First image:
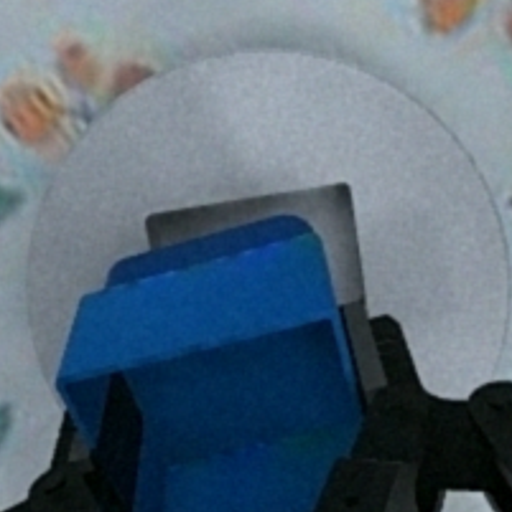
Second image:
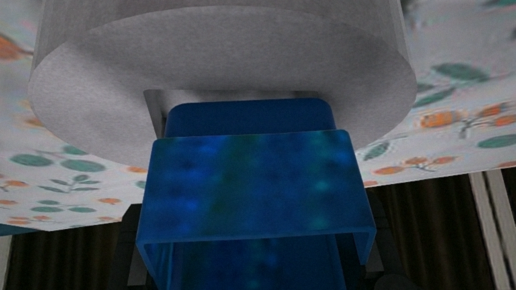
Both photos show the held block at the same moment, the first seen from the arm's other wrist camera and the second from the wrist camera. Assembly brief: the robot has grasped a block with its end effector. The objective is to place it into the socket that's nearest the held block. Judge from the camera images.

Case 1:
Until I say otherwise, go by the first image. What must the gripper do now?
Tilt the block's back end 6° left and 22° up in the image, pivoting on its leading end. Roll it 6° clockwise, as seen from its back end. Move the block 7.3 mm right and 4.8 mm up in the image. Then push it straight in.
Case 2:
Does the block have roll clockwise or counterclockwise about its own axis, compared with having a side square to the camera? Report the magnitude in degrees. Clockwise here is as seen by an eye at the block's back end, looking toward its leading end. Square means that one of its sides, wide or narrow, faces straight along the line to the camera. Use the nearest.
16° counterclockwise
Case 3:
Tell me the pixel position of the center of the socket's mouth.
(261, 301)
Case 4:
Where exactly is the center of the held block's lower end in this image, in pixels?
(232, 325)
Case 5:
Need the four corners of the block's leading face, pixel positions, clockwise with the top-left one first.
(96, 265), (307, 206), (355, 379), (169, 425)
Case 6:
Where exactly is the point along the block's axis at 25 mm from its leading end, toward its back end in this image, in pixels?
(233, 377)
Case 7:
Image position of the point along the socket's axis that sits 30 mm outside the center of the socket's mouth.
(254, 318)
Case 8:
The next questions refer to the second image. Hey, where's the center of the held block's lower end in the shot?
(251, 156)
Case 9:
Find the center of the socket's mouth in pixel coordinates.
(229, 125)
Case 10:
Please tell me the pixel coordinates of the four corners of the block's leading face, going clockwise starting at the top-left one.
(163, 103), (334, 95), (318, 196), (187, 203)
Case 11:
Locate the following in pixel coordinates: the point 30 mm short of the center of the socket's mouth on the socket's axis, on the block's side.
(231, 197)
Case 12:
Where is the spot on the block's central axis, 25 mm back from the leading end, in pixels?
(254, 209)
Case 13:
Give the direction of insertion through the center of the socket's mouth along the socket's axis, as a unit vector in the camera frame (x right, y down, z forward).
[-0.05, -0.94, 0.35]
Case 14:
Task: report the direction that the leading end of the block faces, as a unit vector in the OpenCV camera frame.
[-0.05, -0.73, 0.68]
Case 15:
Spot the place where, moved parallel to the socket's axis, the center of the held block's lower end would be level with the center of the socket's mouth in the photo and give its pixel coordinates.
(249, 122)
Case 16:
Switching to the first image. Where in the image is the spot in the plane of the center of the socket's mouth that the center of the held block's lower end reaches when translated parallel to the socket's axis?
(237, 316)
